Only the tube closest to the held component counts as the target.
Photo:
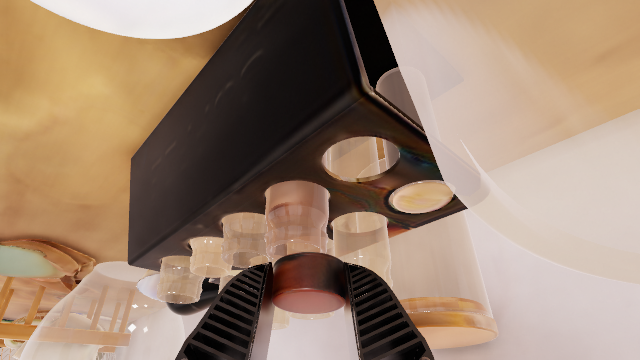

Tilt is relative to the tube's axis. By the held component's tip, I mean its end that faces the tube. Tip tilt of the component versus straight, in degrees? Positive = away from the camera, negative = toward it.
+5°
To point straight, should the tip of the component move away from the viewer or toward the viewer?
toward
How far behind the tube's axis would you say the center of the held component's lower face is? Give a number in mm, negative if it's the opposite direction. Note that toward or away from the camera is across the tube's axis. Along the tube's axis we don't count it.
1.8
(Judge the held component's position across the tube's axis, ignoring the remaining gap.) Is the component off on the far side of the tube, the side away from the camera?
Yes
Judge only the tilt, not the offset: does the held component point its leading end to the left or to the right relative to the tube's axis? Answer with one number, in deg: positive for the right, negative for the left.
2
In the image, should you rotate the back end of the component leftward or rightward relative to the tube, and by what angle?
Rightward, 2°
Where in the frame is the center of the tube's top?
[296, 253]
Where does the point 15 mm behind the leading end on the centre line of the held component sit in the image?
[308, 303]
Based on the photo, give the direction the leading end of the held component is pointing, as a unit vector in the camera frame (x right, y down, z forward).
[0.01, -0.79, 0.61]
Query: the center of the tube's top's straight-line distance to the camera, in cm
15.3 cm
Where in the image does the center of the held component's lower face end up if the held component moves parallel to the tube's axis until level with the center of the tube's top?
[310, 255]
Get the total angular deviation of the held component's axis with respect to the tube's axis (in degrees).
5°
